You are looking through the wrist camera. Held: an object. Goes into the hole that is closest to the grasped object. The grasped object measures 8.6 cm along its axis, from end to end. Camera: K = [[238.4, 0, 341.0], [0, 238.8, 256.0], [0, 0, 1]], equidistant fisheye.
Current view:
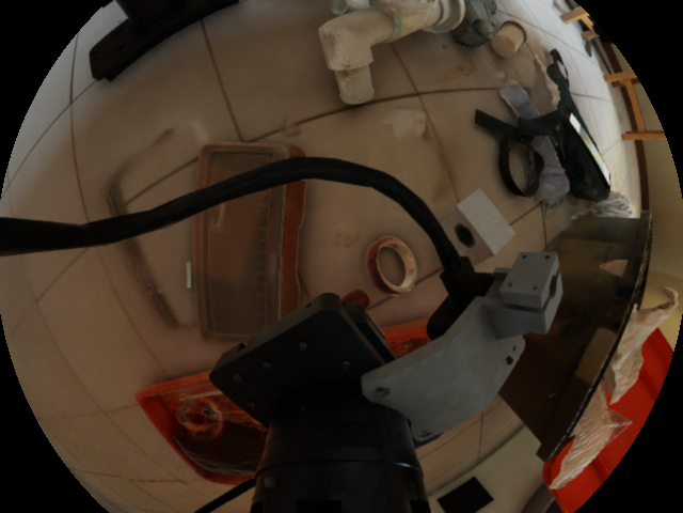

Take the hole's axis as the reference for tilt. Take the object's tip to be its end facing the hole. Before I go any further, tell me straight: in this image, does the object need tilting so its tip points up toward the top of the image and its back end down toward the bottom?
No
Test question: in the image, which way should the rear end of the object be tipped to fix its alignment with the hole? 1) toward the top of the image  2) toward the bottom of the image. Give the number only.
1
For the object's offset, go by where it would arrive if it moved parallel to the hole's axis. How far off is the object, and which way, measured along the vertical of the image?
9.9 mm toward the top
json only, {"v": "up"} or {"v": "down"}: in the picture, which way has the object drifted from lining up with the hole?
{"v": "up"}
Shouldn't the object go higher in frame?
No
